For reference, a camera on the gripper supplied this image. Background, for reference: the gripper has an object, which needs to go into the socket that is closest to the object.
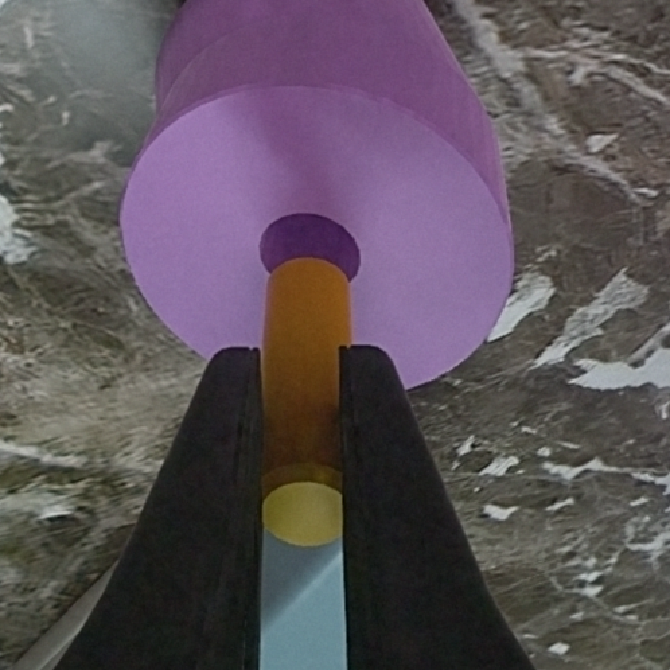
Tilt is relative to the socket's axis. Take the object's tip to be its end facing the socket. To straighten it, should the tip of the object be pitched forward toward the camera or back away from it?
The tip should be pitched forward toward the camera.

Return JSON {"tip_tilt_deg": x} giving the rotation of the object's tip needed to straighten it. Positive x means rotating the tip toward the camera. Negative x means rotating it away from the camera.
{"tip_tilt_deg": 2}

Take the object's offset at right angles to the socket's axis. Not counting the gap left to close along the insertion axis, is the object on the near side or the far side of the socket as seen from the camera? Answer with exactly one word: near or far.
far

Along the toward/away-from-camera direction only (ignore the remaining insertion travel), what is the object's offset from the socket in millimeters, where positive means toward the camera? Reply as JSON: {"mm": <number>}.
{"mm": -2}

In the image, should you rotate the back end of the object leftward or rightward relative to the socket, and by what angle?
Leftward, 7°
